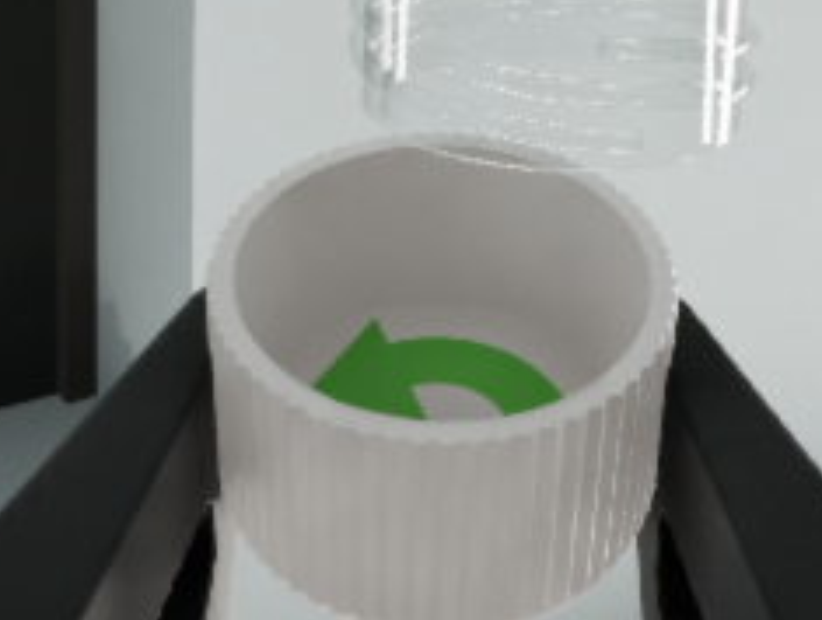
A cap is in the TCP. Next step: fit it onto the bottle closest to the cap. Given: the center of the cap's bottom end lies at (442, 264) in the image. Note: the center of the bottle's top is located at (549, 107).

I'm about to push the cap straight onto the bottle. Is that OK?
Not yet. Tilt the cap's back end 15 degrees toward the viewer, pivoting on its leading end. Move the cap 7 mm to the right and 9 mm away from the viewer. Then push it straight on.
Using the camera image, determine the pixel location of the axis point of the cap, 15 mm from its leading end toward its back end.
(437, 436)
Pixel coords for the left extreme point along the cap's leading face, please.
(210, 251)
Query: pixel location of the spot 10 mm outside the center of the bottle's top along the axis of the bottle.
(543, 239)
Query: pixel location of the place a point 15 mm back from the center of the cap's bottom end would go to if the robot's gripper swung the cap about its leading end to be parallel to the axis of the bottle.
(435, 472)
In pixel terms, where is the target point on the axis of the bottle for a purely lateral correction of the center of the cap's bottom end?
(544, 218)
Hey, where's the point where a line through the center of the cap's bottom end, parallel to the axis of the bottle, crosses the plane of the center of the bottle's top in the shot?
(446, 144)
